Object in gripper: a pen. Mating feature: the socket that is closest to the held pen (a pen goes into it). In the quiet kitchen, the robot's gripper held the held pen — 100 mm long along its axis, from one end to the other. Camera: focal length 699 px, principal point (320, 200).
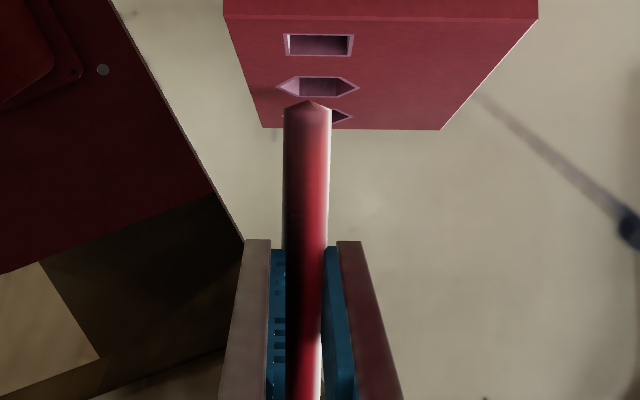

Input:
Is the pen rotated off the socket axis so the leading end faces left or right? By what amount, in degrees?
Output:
right, 0.7°

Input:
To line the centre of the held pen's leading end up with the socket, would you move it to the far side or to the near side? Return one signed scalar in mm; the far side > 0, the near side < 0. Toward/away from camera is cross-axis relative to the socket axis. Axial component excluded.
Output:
0.1

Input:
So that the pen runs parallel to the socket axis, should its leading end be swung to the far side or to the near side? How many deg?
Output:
far side, 22.2°

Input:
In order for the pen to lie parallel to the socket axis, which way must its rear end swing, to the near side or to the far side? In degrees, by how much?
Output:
near side, 22.2°

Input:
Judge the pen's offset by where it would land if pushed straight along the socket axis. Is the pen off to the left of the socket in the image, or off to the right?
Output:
It's off to the left.
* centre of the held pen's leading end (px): (308, 99)
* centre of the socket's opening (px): (317, 87)
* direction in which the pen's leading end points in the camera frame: [0.03, -0.96, -0.28]
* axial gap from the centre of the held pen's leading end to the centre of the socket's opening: 2.8 mm
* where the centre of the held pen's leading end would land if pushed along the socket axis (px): (308, 87)
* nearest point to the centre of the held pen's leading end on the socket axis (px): (317, 100)
